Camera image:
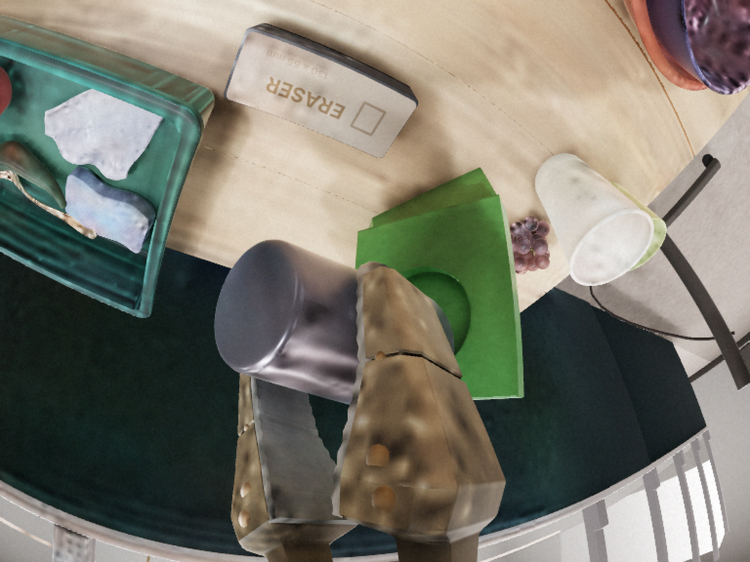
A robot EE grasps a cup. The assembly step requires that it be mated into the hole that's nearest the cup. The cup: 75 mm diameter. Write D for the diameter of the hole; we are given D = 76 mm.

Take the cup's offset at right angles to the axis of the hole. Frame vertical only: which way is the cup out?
Toward the bottom

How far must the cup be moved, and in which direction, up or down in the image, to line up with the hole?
24 mm up

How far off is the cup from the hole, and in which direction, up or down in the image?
24 mm down

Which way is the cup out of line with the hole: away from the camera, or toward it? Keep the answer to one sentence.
It is out of line toward the camera.
